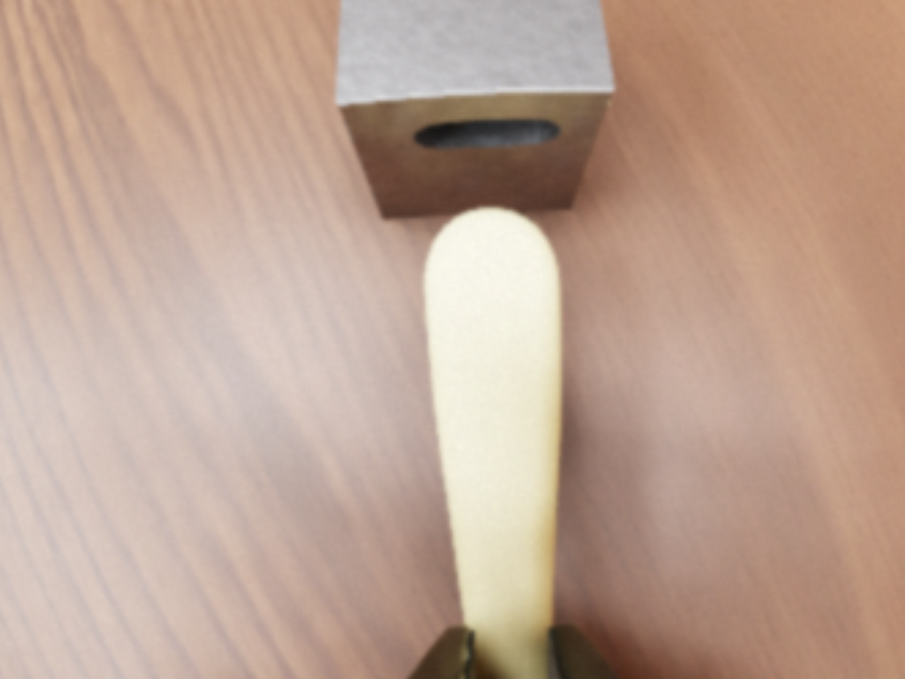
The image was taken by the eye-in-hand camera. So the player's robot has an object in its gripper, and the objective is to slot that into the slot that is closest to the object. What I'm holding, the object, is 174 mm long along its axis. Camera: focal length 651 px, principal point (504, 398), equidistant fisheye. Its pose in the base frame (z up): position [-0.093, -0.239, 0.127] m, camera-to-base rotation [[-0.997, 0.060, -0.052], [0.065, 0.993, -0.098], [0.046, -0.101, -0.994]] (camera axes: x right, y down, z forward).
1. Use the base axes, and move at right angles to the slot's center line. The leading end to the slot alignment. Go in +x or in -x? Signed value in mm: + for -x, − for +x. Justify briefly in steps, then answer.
Move right ≈ 0.7 mm, along [-1.00, 0.00, 0.05]
Move away from the camera ≈ -12.9 mm, along [-0.05, 0.00, -1.00]
x: 0.7 × -1.0 + -12.9 × -0.05 = -0.1 mm
Answer: 0.1
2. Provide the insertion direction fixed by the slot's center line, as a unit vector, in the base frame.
[0.00, -1.00, 0.00]
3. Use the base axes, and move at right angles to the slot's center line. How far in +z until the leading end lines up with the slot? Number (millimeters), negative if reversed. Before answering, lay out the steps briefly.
Move right ≈ 0.7 mm, along [-1.00, 0.00, 0.05]
Move away from the camera ≈ -12.9 mm, along [-0.05, 0.00, -1.00]
z: 0.7 × 0.05 + -12.9 × -1.0 = 12.9 mm
Answer: 12.9
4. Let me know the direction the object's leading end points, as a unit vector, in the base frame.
[-0.01, -1.00, -0.07]
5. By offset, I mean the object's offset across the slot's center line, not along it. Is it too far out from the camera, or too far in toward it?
Too far out from the camera, 12.9 mm.
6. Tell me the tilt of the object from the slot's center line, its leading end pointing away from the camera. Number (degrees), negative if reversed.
4
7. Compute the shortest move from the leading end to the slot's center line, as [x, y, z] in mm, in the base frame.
[-0.1, 0.0, 12.9]
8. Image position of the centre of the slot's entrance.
(487, 133)
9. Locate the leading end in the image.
(487, 210)
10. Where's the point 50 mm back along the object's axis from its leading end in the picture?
(504, 506)
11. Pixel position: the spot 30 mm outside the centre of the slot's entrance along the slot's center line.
(499, 316)
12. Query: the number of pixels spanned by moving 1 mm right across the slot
6.3
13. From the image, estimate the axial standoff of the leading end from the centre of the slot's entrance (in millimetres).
8.2 mm
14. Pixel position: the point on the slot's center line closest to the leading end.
(490, 179)
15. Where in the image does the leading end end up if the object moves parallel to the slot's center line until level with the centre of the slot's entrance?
(485, 168)
